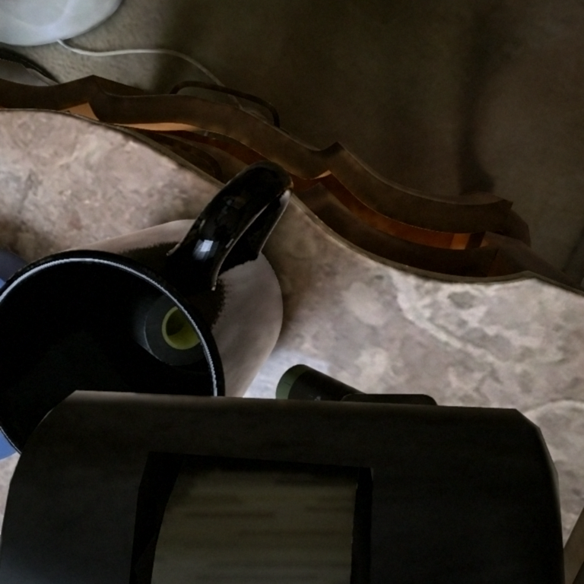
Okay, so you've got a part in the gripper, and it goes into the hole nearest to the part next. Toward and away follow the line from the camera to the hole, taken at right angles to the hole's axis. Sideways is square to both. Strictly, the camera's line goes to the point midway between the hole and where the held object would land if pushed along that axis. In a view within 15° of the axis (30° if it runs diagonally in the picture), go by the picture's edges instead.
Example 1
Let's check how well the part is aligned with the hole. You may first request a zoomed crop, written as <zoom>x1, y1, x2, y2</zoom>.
<zoom>130, 250, 390, 510</zoom>
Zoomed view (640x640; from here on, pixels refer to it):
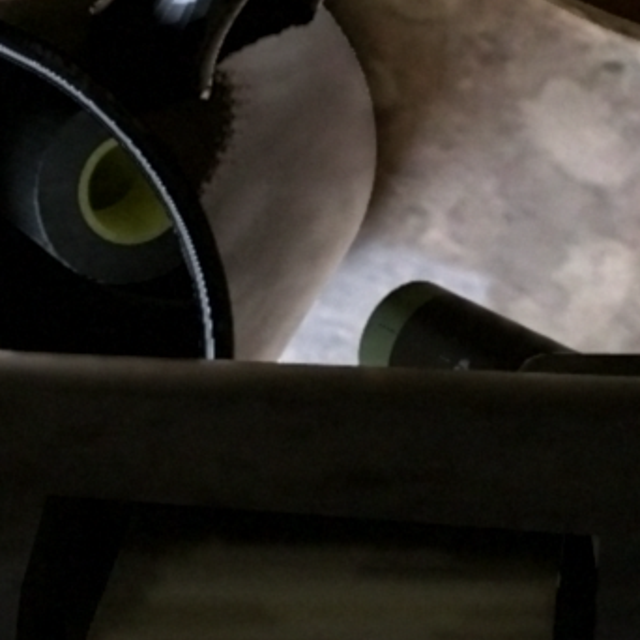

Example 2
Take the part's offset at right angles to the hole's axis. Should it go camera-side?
Yes.

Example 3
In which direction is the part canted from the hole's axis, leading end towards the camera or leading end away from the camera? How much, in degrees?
towards, 11°

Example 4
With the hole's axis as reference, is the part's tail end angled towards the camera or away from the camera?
away

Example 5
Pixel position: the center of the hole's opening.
(134, 187)

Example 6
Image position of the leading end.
(397, 334)

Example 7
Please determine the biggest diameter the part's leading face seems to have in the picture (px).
124 px

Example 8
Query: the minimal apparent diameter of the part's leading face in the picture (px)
83 px

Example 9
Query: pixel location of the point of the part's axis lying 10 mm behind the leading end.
(457, 366)

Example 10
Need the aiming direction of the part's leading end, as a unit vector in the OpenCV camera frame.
[-0.65, -0.22, 0.73]

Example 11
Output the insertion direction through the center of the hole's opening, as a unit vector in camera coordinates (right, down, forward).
[-0.52, -0.15, 0.84]

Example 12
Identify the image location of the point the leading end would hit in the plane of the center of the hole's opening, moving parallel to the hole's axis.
(153, 197)

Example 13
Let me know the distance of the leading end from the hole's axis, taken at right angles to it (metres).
0.0036 m
